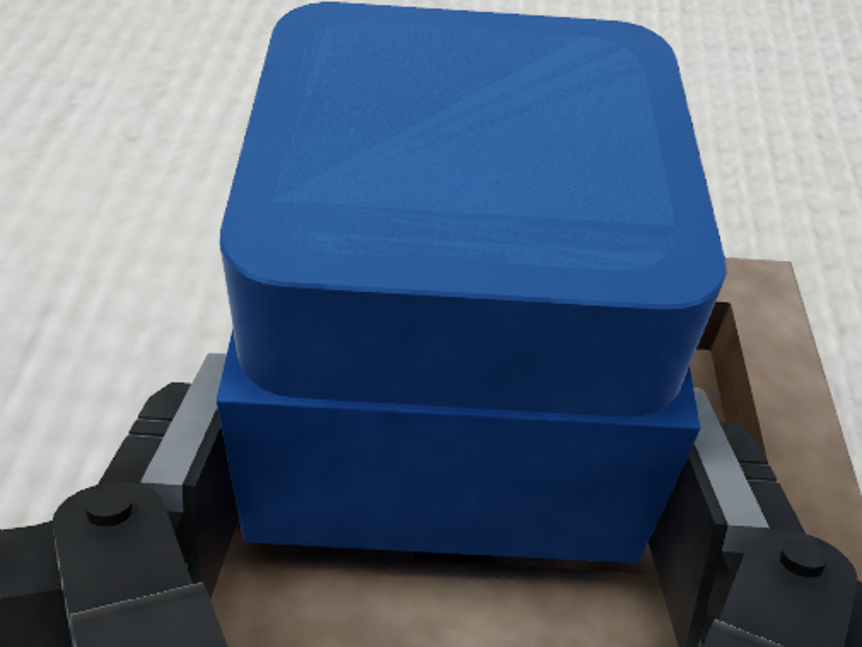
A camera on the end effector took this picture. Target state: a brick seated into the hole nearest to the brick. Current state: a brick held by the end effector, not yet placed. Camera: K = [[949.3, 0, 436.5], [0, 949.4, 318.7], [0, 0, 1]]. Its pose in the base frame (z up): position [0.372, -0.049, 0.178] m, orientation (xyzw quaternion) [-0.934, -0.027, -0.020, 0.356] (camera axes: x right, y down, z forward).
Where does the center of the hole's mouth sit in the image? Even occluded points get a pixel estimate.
(592, 415)
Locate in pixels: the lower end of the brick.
(447, 393)
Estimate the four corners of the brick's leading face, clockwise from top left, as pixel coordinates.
(294, 259), (606, 278), (641, 563), (243, 542)
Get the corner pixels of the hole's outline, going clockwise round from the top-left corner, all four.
(429, 283), (731, 302), (796, 582), (414, 560)
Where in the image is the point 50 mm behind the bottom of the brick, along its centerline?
(470, 179)
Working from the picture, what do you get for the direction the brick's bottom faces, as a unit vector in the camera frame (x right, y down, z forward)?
[-0.06, 0.66, 0.75]
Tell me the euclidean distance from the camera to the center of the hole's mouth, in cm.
18.2 cm
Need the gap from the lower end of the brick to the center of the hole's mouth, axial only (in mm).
7.9 mm
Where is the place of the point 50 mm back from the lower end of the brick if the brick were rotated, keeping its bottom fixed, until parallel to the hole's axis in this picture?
(470, 178)
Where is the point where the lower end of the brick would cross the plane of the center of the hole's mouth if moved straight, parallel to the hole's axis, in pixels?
(444, 419)
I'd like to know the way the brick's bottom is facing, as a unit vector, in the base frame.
[0.00, 0.00, -1.00]
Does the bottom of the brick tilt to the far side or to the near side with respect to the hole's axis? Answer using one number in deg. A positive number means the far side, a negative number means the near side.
0.2
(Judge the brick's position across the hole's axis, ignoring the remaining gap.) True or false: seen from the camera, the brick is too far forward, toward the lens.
True
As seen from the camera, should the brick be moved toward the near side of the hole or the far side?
far
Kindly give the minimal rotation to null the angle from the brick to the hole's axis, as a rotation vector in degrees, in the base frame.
[0, 0, 0]
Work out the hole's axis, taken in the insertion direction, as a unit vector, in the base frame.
[0.00, 0.00, -1.00]
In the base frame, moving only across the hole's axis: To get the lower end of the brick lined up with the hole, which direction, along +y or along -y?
+y
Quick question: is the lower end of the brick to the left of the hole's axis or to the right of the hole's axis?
Left
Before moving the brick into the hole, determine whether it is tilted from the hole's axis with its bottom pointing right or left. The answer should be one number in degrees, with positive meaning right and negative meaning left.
-0.1
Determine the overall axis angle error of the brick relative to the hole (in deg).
0.2°
